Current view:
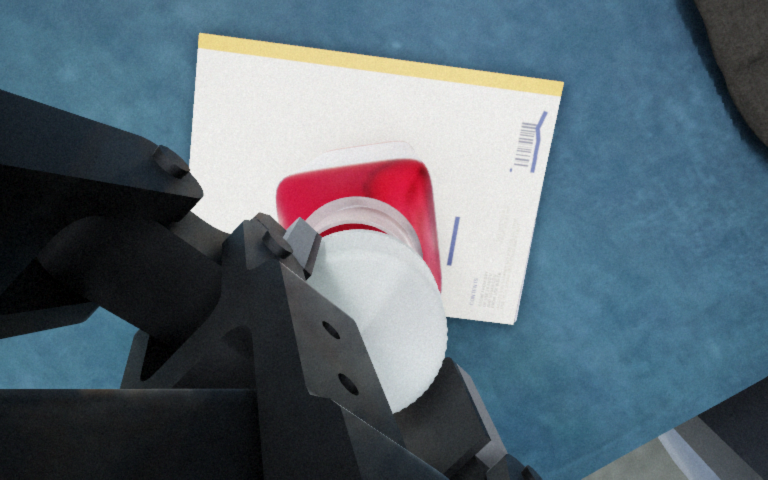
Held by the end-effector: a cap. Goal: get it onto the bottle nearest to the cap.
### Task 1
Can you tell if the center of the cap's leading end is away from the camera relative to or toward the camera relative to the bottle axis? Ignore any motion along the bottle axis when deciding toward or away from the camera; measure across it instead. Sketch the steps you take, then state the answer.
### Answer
Leading end at [358, 309], bottle at [353, 282]
Gap along the axis ≈ 14.1 mm
Pushed straight on, it lands at [360, 292]
Its miss has a component of 8.9 px away from the camera
Scale that way ≈ 3.52 px/mm
Offset = 8.9 / 3.52 = 2.5 mm
Answer: Away
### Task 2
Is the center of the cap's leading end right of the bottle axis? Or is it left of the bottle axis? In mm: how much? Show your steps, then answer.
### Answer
Leading end at [358, 309], bottle at [353, 282]
Gap along the axis ≈ 14.1 mm
Pushed straight on, it lands at [360, 292]
Its miss has a component of 8.1 px right
Scale that way ≈ 3.68 px/mm
Offset = 8.1 / 3.68 = 2.2 mm
Answer: Right, 2.2 mm
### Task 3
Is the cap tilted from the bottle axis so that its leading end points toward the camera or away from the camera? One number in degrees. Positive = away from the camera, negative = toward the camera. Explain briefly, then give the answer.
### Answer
Leading end at [358, 309]
10 mm back along its center line: [357, 325]
If it were straight, that would be at [356, 324]
The difference has a component of 0.6 px away from the camera
At about 4.08 px/mm, that's 0.6 / 4.08 = 0.1 mm
Its tail end leans asin(0.1 / 10) = 1° that way, so its leading end points toward the camera
Answer: -1
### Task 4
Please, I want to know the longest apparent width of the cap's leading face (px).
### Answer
163 px
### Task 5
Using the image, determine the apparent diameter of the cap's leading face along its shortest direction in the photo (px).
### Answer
155 px
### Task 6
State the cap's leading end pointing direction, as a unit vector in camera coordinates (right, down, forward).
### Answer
[-0.01, -0.24, 0.97]
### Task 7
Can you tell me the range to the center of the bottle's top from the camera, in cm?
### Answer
15.3 cm
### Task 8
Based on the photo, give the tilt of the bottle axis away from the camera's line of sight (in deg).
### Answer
17 deg
